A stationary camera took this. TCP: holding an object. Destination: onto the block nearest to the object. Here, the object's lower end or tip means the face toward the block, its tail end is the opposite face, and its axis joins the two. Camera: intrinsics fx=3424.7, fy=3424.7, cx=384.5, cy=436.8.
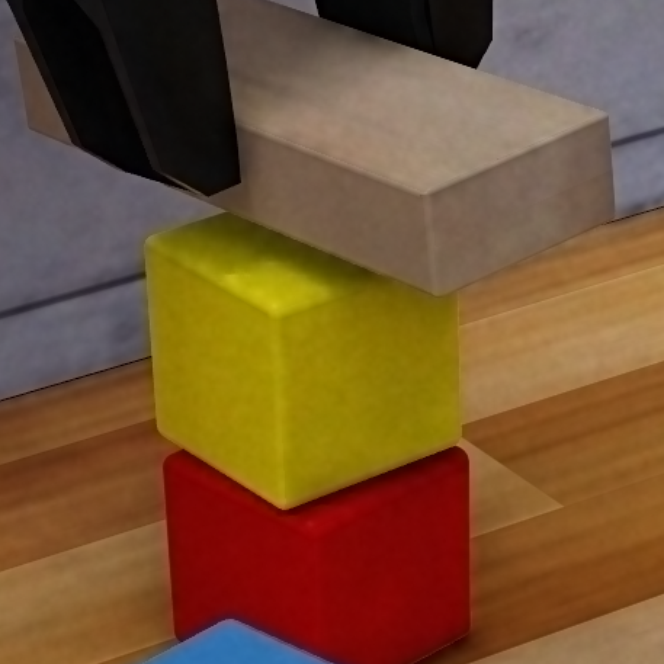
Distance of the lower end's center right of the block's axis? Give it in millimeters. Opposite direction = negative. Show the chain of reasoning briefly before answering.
Lower end at (306, 172), block at (299, 239)
Gap along the axis ≈ 5.6 mm
Pushed straight on, it lands at (308, 212)
Its miss has a component of 10.3 px right
Scale that way ≈ 7.7 px/mm
Offset = 10.3 / 7.7 = 1.3 mm
So: 1.3
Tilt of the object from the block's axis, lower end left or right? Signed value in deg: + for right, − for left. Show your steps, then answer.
Lower end at (306, 172)
10 mm back along its center line: (296, 101)
If it were straight, that would be at (302, 101)
The difference has a component of 6.8 px left
At about 7.76 px/mm, that's 6.8 / 7.76 = 0.9 mm
Its tail end leans asin(0.9 / 10) = 5° that way, so its lower end points right
So: 5
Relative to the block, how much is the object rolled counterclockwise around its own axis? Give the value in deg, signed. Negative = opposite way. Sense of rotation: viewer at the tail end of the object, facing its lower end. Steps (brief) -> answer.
Across its lower end, its midline runs from (216, 210) to (393, 136)
Matched to the block, that would run from (215, 210) to (394, 136)
So it's rolled about 1° counterclockwise
So: 1
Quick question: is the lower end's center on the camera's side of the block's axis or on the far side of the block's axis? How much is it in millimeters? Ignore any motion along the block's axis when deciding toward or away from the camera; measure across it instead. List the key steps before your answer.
Lower end at (306, 172), block at (299, 239)
Gap along the axis ≈ 5.6 mm
Pushed straight on, it lands at (308, 212)
Its miss has a component of 26.4 px away from the camera
Scale that way ≈ 3.08 px/mm
Offset = 26.4 / 3.08 = 8.6 mm
So: Far side, 8.6 mm
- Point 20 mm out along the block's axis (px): (292, 94)
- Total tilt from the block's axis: 5°
